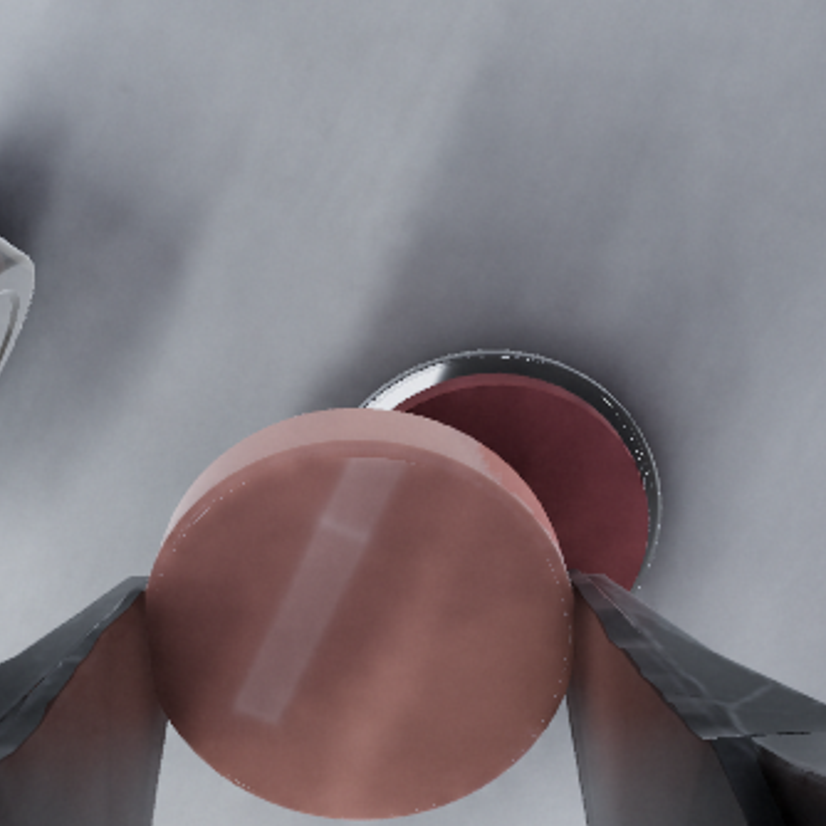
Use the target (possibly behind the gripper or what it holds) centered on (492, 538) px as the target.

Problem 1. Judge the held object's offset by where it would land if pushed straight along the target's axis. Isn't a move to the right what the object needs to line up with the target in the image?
Yes
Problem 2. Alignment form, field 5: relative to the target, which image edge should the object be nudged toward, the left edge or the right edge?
Right edge
